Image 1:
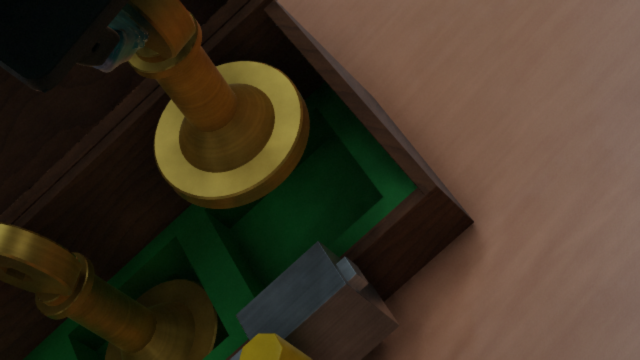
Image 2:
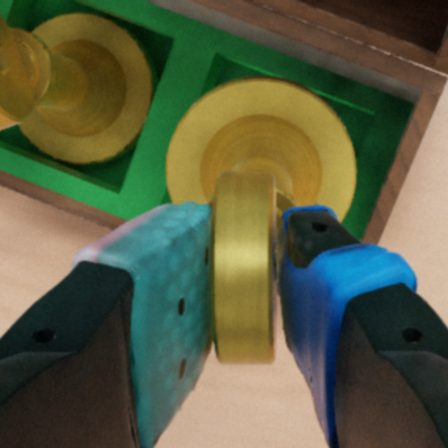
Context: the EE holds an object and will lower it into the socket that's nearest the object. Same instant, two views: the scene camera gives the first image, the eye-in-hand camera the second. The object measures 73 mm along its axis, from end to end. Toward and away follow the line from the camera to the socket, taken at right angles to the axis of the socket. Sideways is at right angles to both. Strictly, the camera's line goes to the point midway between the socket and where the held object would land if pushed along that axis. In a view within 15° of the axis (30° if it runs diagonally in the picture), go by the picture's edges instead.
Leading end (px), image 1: (235, 139)
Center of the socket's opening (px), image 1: (289, 203)
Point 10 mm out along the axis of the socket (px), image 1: (267, 186)
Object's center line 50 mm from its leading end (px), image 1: (151, 27)
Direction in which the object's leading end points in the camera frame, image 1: [0.32, 0.47, 0.82]
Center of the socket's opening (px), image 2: (264, 161)
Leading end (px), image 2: (262, 168)
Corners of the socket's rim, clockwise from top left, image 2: (215, 50), (375, 111), (313, 271), (157, 210)
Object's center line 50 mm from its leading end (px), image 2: (250, 246)
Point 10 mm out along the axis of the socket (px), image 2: (258, 161)
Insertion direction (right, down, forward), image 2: [0.08, -0.08, 0.99]
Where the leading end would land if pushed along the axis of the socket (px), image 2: (279, 168)
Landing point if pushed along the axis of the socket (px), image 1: (300, 194)
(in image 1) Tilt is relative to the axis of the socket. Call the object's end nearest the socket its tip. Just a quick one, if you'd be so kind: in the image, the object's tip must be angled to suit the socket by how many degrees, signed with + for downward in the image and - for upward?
-8°
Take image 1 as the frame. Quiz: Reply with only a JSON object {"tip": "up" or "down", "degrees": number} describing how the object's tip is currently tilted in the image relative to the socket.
{"tip": "down", "degrees": 8}
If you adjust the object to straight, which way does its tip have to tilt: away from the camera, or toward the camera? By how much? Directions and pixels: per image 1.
Toward the camera, 13 degrees
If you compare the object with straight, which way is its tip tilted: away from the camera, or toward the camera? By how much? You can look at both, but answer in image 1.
Away from the camera, 13 degrees
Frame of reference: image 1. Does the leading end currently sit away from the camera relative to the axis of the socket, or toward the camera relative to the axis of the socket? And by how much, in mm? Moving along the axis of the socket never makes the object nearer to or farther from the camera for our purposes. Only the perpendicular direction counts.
Toward, 1.1 mm
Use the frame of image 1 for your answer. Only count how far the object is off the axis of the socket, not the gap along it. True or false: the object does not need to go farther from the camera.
False
